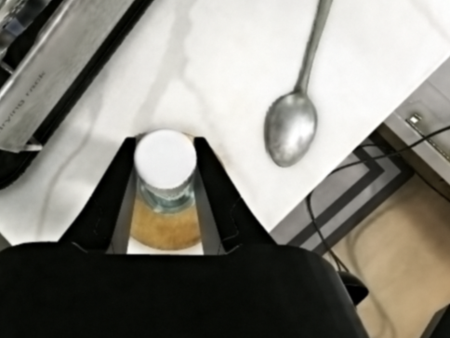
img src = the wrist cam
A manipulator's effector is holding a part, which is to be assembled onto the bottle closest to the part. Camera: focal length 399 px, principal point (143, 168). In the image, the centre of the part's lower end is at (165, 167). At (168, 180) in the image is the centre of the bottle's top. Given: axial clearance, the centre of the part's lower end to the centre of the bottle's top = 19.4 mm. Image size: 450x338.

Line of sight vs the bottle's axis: 1 deg
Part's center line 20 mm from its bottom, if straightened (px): (164, 165)
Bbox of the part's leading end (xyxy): [137, 140, 194, 196]
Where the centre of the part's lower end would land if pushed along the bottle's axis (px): (166, 169)

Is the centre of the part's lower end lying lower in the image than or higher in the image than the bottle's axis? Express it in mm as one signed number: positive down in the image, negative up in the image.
-4.9

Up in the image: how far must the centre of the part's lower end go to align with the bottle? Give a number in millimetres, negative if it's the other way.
-4.9

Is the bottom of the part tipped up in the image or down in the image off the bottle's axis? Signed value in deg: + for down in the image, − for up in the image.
7

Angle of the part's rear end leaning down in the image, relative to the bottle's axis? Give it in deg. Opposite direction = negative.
-7

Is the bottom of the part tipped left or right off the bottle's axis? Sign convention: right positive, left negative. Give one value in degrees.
0
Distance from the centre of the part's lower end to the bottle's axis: 5.0 mm
